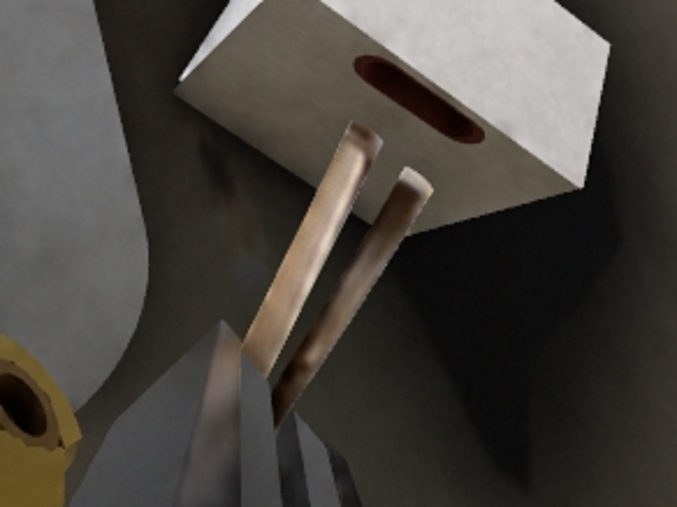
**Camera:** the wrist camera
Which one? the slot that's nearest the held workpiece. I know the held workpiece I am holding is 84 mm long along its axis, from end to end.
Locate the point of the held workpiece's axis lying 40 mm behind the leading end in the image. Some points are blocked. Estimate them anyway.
(291, 340)
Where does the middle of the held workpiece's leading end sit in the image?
(393, 152)
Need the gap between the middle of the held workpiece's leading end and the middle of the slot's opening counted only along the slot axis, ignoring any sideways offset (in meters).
0.0123 m
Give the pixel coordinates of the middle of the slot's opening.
(418, 101)
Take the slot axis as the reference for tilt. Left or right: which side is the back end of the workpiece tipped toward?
Left
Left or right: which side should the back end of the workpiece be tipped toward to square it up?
Right
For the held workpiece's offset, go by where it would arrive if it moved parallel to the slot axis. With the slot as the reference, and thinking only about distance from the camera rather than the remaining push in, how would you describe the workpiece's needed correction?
Closer to the camera
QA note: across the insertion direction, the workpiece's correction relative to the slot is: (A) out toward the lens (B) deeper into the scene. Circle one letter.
A
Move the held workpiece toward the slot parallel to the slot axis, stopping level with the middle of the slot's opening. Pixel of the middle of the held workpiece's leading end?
(412, 103)
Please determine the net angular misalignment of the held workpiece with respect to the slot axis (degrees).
7°
